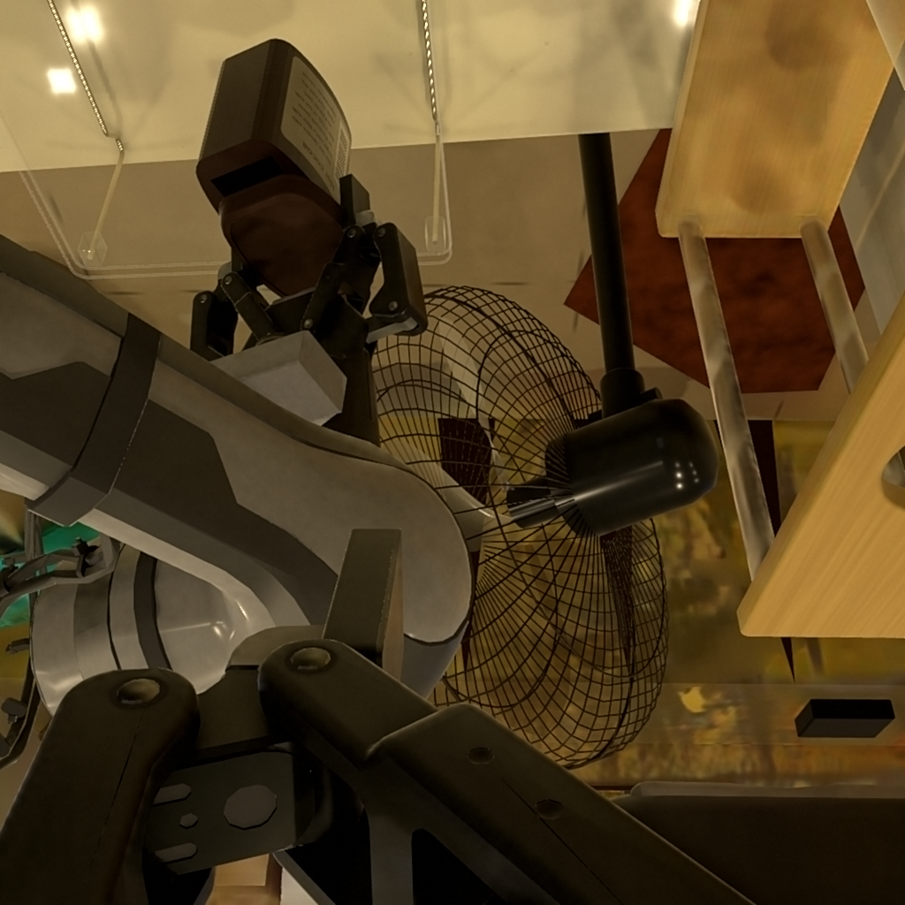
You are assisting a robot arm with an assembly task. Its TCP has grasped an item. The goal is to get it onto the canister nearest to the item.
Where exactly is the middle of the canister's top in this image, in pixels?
(270, 207)
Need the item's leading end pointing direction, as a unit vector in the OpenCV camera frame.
[-0.05, -0.86, 0.50]
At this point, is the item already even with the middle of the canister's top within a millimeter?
no
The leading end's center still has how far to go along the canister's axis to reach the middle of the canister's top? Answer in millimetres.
24 mm
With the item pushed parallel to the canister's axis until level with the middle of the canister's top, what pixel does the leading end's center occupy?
(304, 212)
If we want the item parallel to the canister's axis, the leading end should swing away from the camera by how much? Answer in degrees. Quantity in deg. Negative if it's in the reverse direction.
4
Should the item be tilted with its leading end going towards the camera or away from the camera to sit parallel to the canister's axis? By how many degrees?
away, 4°
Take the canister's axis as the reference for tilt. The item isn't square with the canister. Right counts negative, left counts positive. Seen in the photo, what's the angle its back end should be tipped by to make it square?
5°
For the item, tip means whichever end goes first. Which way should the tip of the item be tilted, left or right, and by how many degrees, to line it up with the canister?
Right, 5 degrees
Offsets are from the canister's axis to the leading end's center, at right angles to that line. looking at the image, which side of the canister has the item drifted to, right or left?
right
